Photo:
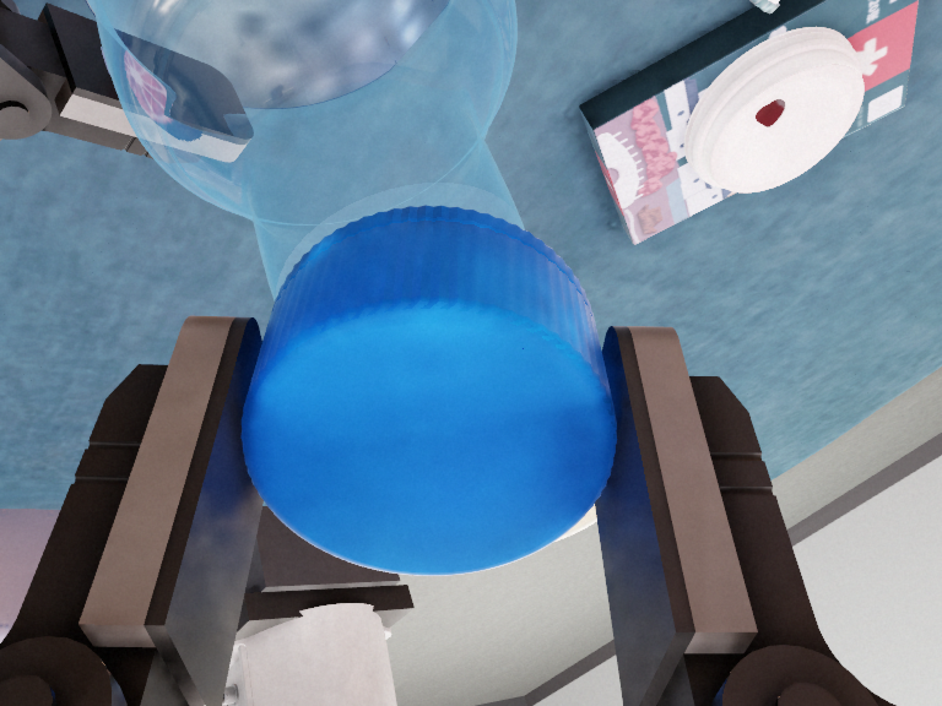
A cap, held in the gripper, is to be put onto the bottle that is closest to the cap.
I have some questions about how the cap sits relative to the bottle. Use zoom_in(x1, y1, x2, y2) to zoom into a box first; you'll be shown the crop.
zoom_in(80, 100, 560, 580)
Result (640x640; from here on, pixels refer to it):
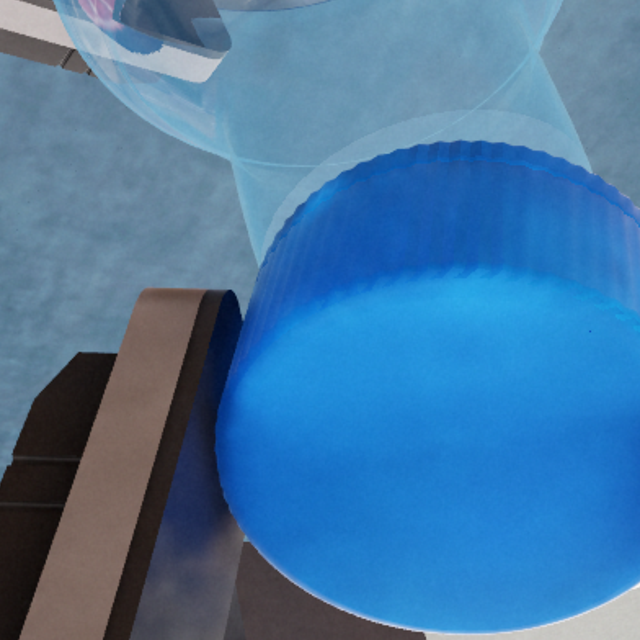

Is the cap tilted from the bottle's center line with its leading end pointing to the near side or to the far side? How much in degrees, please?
22° to the far side

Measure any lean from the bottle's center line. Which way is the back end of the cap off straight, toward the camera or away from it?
Toward the camera, by 22°.

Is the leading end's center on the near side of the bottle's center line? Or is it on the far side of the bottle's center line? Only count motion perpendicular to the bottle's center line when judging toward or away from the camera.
Far side

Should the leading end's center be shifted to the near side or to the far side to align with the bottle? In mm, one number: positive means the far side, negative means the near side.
-2

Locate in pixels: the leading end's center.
[471, 333]

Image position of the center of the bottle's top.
[434, 241]

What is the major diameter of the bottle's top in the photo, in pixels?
348

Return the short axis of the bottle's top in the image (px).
218

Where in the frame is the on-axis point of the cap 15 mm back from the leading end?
[467, 441]

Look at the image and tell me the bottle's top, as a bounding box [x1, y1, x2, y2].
[261, 109, 596, 346]

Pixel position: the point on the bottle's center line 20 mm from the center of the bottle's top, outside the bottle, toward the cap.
[496, 410]

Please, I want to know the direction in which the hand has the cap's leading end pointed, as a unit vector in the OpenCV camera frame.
[-0.02, -0.60, 0.80]

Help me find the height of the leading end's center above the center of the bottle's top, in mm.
10

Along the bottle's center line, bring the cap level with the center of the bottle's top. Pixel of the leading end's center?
[442, 254]
